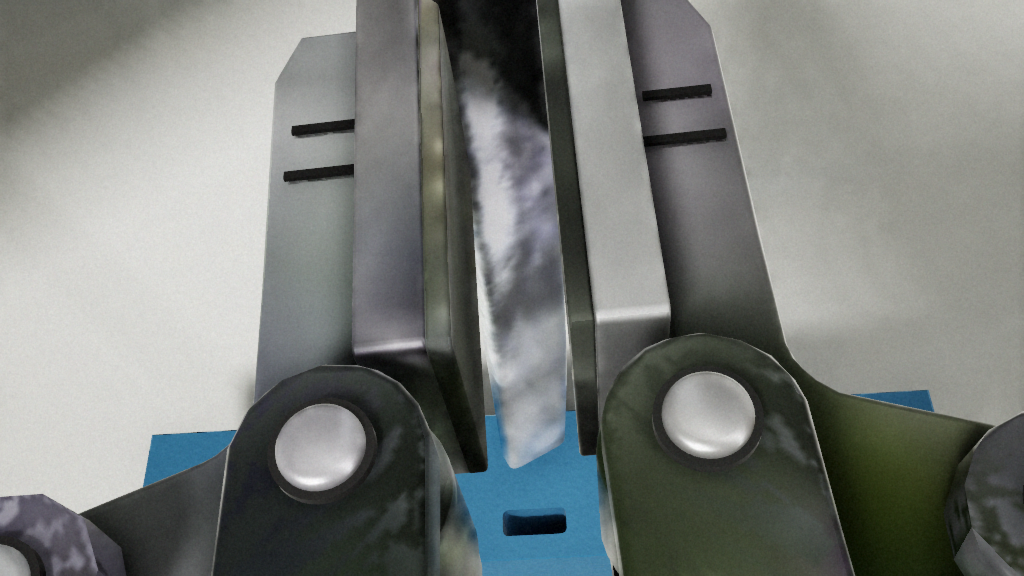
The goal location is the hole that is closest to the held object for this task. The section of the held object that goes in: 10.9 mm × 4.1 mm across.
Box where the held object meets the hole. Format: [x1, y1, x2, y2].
[420, 286, 710, 576]
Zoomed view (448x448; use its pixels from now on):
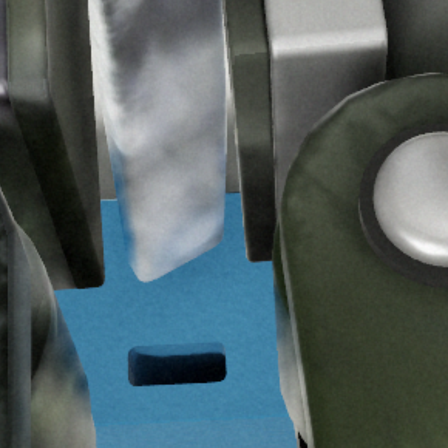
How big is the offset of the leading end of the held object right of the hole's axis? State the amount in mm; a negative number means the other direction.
+2.1
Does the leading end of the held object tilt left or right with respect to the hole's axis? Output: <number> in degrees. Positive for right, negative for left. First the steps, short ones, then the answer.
Leading end at (175, 250)
30 mm back along its center line: (158, 114)
If it were straight, that would be at (154, 119)
The difference has a component of 4.9 px right
At about 11.28 px/mm, that's 4.9 / 11.28 = 0.4 mm
Its rear end leans asin(0.4 / 30) = 1° that way, so its leading end points left
So: -1
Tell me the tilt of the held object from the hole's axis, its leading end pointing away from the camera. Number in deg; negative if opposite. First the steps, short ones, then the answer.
Leading end at (175, 250)
30 mm back along its center line: (158, 114)
If it were straight, that would be at (154, 119)
The difference has a component of 3.8 px away from the camera
At about 10.02 px/mm, that's 3.8 / 10.02 = 0.4 mm
Its rear end leans asin(0.4 / 30) = 1° that way, so its leading end points toward the camera
So: -1
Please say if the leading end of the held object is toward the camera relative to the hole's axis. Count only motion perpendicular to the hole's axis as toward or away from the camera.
no
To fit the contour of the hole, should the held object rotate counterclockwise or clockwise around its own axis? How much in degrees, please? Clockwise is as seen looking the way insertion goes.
clockwise, 27 degrees
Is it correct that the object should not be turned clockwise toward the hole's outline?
No
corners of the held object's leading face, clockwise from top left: (124, 257), (208, 212), (226, 242), (142, 288)
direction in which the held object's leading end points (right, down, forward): [0.07, 0.54, 0.84]
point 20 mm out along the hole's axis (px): (165, 304)
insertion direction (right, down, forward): [0.08, 0.52, 0.85]
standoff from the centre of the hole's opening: 28.1 mm
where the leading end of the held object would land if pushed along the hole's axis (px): (190, 339)
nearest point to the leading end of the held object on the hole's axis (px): (159, 276)
